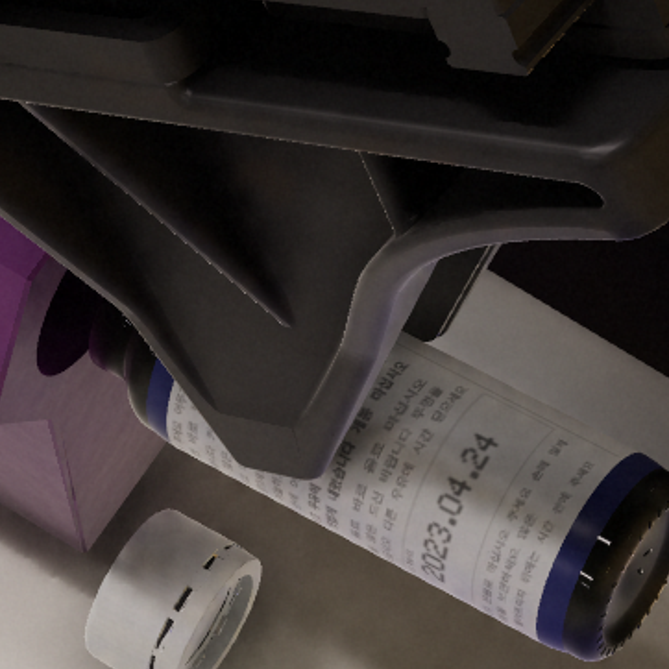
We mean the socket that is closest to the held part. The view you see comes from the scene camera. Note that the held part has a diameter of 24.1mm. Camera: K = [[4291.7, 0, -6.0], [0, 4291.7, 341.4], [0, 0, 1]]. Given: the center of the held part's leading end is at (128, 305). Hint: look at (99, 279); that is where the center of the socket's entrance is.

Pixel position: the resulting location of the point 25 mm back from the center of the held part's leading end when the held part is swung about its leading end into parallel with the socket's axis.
(305, 409)
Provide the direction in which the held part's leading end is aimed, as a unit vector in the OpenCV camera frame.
[-0.81, -0.43, 0.40]
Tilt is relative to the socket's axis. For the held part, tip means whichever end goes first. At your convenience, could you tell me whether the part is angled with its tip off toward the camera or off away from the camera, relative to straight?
Away
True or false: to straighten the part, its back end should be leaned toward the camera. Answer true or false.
false
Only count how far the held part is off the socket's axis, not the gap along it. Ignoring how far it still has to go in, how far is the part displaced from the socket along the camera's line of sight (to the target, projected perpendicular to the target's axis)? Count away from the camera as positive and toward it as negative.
+2 mm
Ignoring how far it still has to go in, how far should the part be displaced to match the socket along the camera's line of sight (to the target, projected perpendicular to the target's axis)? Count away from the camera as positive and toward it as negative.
-2 mm
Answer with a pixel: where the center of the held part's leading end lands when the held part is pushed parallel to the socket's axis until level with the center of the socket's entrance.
(100, 289)
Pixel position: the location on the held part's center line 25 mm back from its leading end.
(305, 398)
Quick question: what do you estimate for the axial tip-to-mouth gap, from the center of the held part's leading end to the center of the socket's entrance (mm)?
4 mm
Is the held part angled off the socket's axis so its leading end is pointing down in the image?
Yes
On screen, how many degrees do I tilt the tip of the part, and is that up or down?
3°, up
